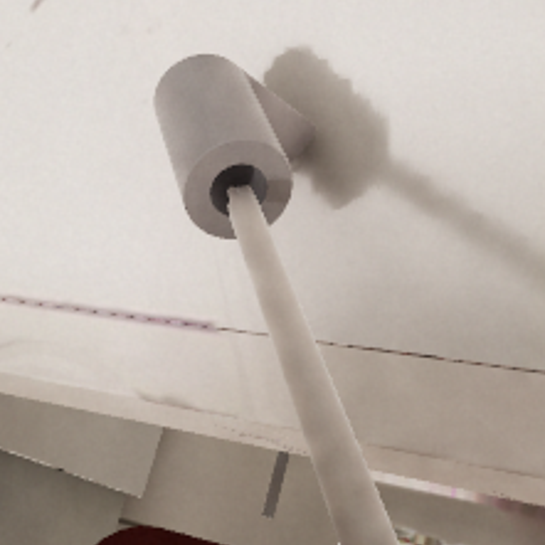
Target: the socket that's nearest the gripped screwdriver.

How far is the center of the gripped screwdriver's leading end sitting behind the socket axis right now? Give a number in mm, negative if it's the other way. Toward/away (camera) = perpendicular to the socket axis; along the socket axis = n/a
-2.4
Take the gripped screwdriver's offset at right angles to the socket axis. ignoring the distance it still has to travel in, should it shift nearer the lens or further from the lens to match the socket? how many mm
further from the lens, 2.4 mm
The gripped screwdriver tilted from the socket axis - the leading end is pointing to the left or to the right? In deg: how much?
0°
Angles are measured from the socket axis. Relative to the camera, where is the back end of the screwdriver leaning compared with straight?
Toward the camera
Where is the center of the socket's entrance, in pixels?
[238, 190]
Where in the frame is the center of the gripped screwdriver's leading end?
[236, 188]
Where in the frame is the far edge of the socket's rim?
[248, 214]
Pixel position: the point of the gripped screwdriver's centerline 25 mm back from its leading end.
[259, 250]
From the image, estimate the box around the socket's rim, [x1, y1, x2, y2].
[209, 163, 267, 216]
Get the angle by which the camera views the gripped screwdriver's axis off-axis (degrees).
21
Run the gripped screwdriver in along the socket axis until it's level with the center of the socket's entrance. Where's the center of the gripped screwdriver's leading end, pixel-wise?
[232, 179]
